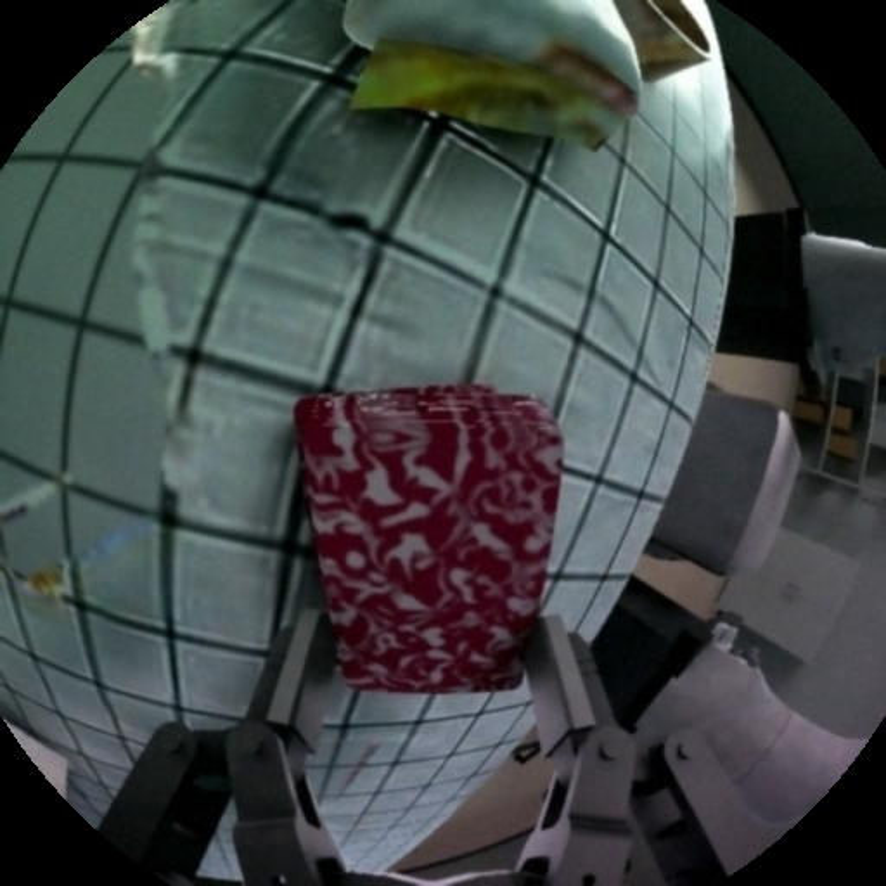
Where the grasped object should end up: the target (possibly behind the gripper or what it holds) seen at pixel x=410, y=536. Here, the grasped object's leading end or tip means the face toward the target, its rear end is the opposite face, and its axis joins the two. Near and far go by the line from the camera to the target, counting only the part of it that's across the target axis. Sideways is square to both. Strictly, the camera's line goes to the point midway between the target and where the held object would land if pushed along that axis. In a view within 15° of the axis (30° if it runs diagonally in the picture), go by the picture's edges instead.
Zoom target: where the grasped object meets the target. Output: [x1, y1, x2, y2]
[180, 320, 640, 780]
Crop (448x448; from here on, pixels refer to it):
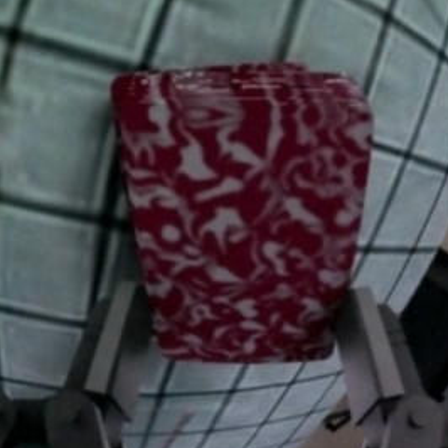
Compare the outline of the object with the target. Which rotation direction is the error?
Clockwise
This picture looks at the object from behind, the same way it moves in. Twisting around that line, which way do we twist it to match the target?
Counterclockwise.
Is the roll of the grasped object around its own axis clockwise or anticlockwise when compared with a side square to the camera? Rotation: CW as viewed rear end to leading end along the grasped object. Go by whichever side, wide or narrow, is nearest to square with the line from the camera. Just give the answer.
Anticlockwise
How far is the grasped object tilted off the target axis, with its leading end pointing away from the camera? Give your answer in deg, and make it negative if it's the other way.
11
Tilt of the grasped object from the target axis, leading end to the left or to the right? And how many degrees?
18° right
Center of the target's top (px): (224,210)
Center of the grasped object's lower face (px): (242,234)
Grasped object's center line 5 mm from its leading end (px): (241,244)
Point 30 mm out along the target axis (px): (264,266)
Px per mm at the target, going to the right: 3.2
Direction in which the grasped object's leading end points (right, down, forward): [-0.03, -0.24, 0.97]
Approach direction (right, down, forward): [-0.39, -0.24, 0.89]
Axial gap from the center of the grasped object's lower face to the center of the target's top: 14.1 mm
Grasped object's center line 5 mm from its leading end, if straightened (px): (248,243)
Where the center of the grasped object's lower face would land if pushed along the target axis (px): (225,210)
